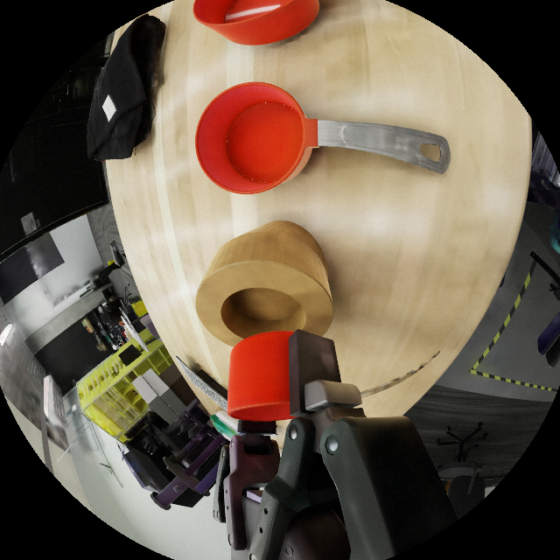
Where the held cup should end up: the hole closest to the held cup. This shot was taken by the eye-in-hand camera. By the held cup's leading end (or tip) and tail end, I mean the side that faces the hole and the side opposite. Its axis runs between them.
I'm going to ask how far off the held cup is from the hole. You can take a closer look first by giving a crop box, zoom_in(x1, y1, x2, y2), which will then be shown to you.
zoom_in(130, 200, 360, 430)
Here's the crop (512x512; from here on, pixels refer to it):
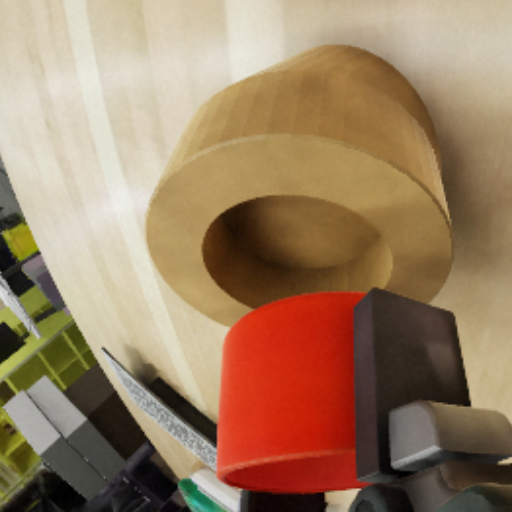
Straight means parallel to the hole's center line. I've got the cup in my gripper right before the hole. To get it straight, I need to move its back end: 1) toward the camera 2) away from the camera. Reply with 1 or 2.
1
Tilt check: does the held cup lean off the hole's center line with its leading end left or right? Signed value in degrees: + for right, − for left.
-8.0
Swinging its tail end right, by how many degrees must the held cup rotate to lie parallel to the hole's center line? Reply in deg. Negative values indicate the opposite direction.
-8.0
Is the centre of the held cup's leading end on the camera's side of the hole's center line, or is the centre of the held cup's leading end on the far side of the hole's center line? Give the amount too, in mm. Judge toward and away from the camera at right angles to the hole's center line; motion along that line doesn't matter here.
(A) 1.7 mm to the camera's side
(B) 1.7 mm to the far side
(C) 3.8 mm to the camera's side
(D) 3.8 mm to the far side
D
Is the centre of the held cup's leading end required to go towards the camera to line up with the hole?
Yes
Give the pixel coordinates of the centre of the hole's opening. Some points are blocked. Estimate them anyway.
(296, 266)
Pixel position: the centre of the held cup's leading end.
(324, 339)
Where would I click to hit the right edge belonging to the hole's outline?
(391, 273)
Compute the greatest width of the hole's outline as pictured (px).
191
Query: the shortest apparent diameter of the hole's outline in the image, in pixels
123
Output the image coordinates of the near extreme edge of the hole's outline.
(299, 195)
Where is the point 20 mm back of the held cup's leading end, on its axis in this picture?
(332, 413)
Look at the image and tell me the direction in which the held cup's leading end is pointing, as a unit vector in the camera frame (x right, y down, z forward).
[-0.11, -0.68, 0.72]
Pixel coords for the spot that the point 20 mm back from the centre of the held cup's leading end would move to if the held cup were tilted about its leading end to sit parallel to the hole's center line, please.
(320, 412)
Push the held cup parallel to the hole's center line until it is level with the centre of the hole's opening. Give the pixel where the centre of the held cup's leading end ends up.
(327, 277)
